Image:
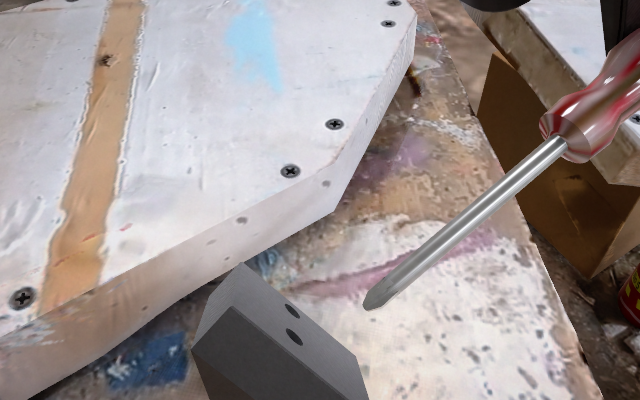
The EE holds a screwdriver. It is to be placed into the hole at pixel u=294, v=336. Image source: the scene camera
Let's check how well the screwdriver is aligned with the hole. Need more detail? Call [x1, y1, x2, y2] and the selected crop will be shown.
[270, 170, 500, 400]
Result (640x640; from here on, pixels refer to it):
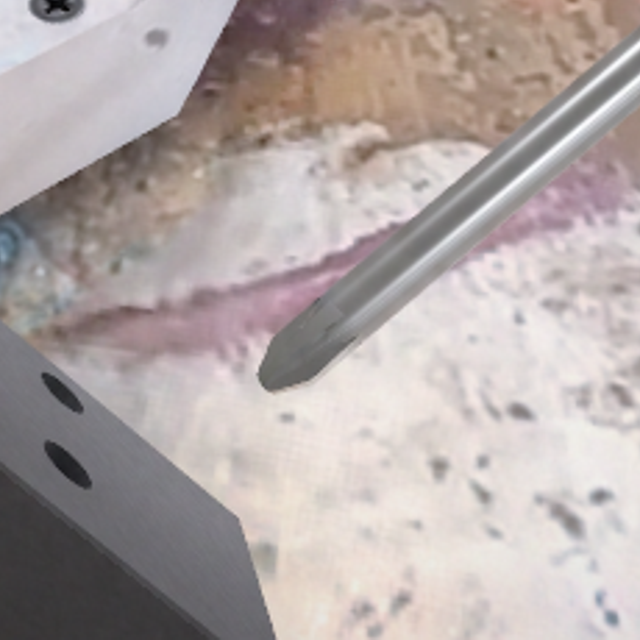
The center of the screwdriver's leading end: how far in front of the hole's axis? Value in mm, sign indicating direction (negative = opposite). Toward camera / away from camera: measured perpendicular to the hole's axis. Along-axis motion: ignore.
4.9
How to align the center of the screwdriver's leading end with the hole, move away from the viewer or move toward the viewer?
Away
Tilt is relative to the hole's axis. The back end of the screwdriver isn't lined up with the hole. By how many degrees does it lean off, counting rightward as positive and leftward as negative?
+6°
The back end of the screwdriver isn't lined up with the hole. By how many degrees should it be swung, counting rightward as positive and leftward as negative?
-6°
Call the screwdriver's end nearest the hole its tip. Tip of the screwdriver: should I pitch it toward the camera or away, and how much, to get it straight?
Away, 13°
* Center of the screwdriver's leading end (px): (262, 386)
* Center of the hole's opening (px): (67, 464)
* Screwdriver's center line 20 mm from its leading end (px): (420, 252)
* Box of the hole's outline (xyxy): [43, 440, 91, 489]
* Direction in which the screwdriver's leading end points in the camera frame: [-0.77, 0.62, -0.12]
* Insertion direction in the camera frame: [-0.67, 0.73, 0.08]
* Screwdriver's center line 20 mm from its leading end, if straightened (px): (407, 233)
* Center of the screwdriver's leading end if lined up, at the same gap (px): (204, 318)
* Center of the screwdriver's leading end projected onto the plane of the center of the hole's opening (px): (118, 538)
